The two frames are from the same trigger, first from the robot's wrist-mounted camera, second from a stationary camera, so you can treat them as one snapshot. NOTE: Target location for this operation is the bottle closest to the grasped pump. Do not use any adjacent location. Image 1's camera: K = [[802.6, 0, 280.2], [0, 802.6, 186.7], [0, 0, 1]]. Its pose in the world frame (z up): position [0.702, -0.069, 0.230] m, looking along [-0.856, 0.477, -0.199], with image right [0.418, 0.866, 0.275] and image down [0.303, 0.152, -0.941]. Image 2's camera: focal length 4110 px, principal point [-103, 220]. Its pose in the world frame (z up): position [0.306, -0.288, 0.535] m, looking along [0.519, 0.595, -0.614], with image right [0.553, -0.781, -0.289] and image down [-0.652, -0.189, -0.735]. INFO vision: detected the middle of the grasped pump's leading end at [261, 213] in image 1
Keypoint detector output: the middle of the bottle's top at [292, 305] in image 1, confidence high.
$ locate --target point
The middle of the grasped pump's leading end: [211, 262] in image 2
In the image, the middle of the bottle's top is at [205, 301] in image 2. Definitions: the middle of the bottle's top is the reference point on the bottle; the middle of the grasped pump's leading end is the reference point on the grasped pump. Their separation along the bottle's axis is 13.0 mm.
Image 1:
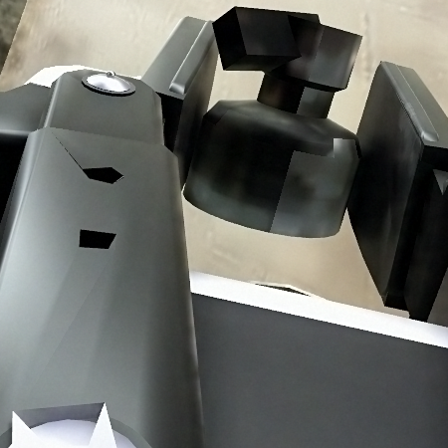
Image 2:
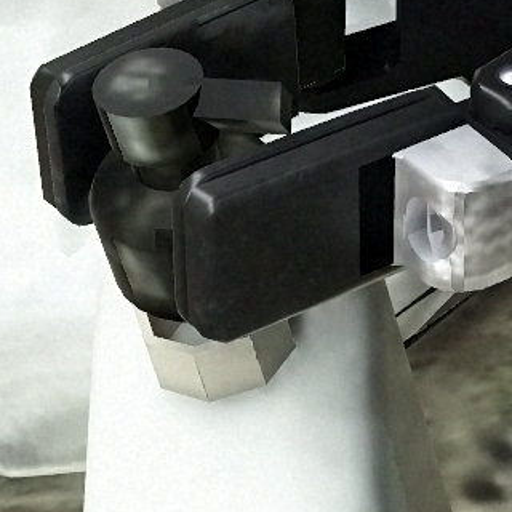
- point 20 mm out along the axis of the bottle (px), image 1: [328, 187]
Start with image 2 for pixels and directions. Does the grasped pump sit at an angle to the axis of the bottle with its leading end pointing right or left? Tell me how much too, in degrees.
1.2° right
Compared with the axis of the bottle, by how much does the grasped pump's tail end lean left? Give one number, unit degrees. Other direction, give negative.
1.2
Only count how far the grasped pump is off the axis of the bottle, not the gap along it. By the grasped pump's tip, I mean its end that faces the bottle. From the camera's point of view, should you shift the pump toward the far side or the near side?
The far side
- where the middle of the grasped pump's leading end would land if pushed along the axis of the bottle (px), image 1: [239, 289]
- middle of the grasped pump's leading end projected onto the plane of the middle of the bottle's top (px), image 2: [236, 336]
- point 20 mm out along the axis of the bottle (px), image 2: [167, 187]
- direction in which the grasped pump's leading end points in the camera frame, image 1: [-0.28, 0.94, 0.18]
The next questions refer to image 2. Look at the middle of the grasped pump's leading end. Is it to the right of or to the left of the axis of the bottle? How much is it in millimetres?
2.4 mm right
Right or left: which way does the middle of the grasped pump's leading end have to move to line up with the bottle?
left
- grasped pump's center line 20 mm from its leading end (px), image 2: [169, 145]
